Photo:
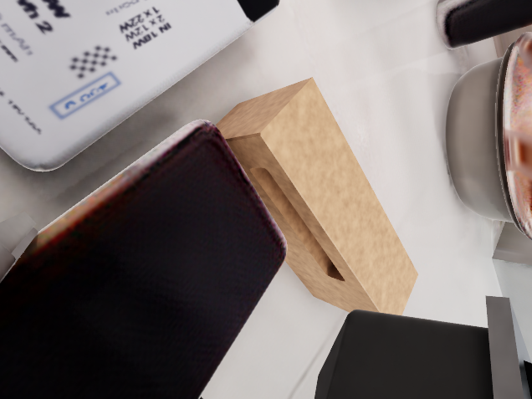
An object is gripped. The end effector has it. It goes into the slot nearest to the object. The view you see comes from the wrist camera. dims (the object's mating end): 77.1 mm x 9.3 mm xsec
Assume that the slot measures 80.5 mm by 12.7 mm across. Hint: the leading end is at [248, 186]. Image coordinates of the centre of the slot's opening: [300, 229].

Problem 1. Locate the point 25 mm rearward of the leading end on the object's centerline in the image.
[214, 224]
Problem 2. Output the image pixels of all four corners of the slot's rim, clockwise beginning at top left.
[247, 168], [265, 167], [346, 282], [326, 275]
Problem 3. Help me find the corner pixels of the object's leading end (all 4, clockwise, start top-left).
[202, 123], [214, 119], [289, 241], [276, 240]
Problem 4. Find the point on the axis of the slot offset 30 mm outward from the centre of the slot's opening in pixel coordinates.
[265, 281]
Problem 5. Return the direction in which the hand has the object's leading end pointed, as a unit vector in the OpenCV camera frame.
[0.57, -0.58, 0.58]
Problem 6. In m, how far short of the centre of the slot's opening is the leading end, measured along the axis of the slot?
0.005 m
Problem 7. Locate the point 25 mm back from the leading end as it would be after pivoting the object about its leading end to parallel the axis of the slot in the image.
[213, 227]
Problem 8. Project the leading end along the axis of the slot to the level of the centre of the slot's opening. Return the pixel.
[255, 178]
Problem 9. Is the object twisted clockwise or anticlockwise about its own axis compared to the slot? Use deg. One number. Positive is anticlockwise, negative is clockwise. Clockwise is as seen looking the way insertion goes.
0
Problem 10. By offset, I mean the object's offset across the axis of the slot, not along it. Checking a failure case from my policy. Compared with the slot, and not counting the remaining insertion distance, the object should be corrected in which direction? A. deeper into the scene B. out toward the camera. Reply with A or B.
A
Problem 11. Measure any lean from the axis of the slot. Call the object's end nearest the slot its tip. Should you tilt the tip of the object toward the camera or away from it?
toward
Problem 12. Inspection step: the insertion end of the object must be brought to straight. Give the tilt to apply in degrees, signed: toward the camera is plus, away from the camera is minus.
10°
